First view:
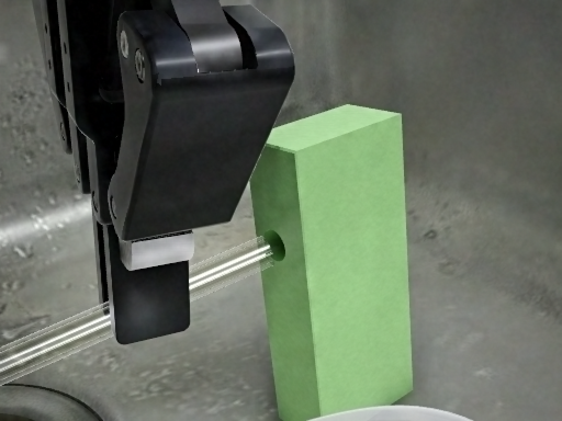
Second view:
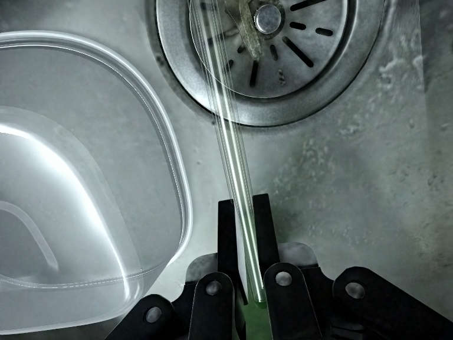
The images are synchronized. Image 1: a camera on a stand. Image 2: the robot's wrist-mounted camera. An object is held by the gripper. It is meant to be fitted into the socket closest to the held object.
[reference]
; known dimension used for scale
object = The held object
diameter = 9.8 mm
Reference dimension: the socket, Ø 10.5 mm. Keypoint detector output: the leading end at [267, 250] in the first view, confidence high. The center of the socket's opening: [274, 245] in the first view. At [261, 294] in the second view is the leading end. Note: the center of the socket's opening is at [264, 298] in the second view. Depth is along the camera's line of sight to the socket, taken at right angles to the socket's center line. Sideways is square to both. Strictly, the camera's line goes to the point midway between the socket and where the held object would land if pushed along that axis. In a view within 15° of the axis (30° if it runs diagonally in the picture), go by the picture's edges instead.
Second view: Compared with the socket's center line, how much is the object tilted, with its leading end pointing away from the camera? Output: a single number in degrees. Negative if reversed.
-3

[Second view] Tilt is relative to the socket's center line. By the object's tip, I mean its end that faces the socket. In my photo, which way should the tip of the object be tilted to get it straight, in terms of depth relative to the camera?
Away from the camera

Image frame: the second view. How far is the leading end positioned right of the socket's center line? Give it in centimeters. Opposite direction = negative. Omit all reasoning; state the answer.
-0.01

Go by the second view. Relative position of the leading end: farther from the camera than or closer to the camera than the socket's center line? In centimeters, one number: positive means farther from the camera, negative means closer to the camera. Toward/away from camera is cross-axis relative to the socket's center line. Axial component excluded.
0.06

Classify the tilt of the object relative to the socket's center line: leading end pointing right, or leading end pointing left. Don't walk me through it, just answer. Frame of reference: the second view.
left

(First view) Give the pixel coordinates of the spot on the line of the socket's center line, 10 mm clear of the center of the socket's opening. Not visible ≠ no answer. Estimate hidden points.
[248, 256]

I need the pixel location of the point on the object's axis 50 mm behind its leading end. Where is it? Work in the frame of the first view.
[113, 317]

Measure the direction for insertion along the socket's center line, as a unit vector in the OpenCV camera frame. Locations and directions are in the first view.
[0.77, -0.31, 0.56]

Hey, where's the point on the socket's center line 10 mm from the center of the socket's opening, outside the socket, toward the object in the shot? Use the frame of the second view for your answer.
[256, 286]

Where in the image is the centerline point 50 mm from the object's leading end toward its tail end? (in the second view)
[242, 202]

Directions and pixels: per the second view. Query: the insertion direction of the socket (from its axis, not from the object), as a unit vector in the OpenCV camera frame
[0.44, 0.78, 0.44]

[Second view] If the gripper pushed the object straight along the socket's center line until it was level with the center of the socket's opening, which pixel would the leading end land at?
[263, 298]

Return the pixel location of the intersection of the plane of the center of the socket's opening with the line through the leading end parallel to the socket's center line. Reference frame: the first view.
[275, 247]
